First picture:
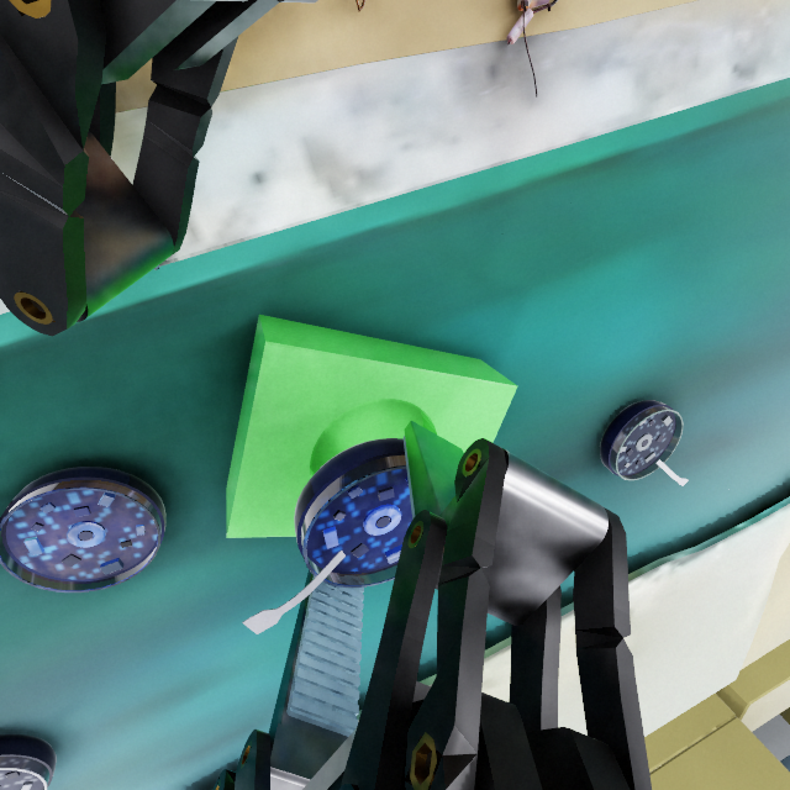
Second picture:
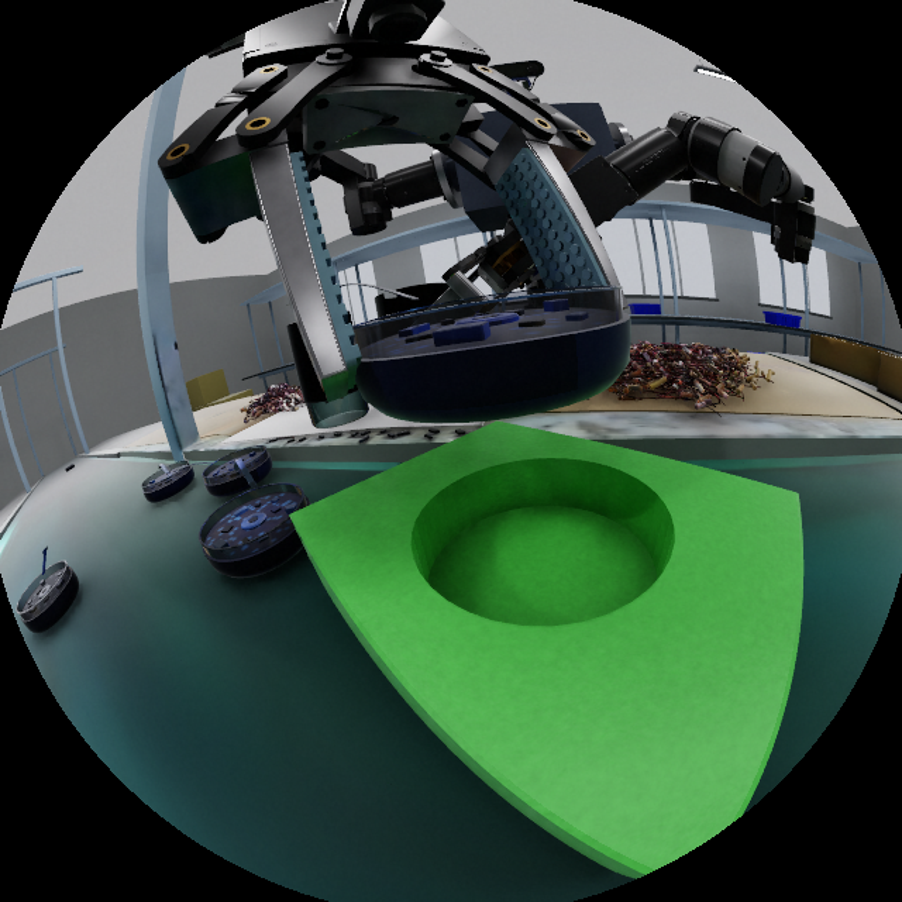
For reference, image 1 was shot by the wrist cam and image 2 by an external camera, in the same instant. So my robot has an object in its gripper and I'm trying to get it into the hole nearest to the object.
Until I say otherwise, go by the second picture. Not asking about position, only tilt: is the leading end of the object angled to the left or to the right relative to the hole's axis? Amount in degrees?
right, 1 deg

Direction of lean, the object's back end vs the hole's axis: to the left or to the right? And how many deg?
left, 1 deg

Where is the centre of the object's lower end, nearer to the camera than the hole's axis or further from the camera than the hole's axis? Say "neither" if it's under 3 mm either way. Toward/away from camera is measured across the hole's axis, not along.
further

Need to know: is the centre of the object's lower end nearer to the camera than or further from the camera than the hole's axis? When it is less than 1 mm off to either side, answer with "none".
further

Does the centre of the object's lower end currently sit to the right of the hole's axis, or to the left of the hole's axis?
left

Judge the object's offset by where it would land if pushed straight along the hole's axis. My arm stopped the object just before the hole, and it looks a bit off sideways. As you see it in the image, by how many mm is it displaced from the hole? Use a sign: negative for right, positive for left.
+9.0 mm
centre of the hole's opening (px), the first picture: (377,458)
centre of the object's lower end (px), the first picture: (371,494)
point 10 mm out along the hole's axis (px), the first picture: (383,470)
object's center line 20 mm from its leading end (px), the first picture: (387,530)
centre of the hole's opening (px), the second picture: (542,515)
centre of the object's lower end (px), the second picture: (495,378)
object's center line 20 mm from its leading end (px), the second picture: (482,299)
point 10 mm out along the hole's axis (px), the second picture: (541,481)
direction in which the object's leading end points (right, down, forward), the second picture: [0.19, 0.87, 0.45]
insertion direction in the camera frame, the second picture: [0.16, 0.91, 0.38]
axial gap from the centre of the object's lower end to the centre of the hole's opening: 33.0 mm
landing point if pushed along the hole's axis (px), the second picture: (508,493)
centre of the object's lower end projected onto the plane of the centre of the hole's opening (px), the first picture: (351,451)

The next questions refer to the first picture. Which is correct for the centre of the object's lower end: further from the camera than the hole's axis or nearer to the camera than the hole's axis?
nearer
